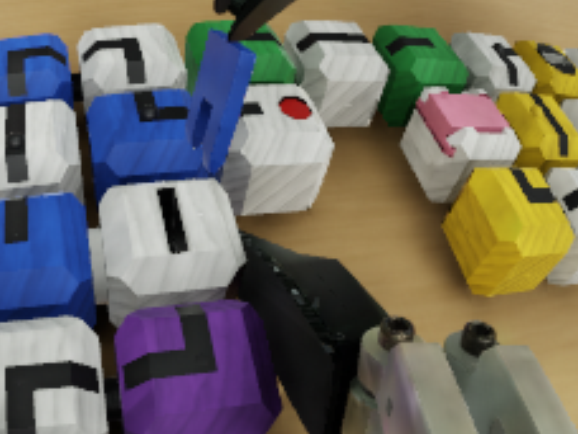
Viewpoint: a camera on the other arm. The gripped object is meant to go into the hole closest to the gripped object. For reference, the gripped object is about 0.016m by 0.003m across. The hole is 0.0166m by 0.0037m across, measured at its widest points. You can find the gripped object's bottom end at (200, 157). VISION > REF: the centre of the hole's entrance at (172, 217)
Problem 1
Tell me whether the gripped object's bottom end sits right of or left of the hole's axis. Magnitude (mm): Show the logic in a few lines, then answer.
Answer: Leading end at (200, 157), hole at (172, 217)
Gap along the axis ≈ 17.0 mm
Pushed straight in, it lands at (192, 215)
Its miss has a component of 20.0 px right
Scale that way ≈ 4.88 px/mm
Offset = 20.0 / 4.88 = 4.1 mm
Answer: right, 4.1 mm

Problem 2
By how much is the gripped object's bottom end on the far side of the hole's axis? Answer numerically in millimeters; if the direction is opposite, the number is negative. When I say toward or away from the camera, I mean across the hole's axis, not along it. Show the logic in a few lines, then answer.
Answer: Leading end at (200, 157), hole at (172, 217)
Gap along the axis ≈ 17.0 mm
Pushed straight in, it lands at (192, 215)
Its miss has a component of 3.8 px farther from the camera
Scale that way ≈ 3.78 px/mm
Offset = 3.8 / 3.78 = 1.0 mm
Answer: 1.0

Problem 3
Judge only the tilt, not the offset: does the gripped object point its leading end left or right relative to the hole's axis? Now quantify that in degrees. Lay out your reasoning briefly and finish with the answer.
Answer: Leading end at (200, 157)
20 mm back along its center line: (228, 52)
If it were straight, that would be at (209, 68)
The difference has a component of 19.5 px right
At about 6.14 px/mm, that's 19.5 / 6.14 = 3.2 mm
Its upper end leans asin(3.2 / 20) = 9° that way, so its leading end points left
Answer: left, 9°

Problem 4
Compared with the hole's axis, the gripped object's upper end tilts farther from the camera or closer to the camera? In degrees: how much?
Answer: farther, 23°
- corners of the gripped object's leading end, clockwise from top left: (183, 139), (193, 141), (218, 176), (207, 175)
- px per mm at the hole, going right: 4.9
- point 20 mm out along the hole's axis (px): (178, 146)
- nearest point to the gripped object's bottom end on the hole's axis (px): (177, 158)
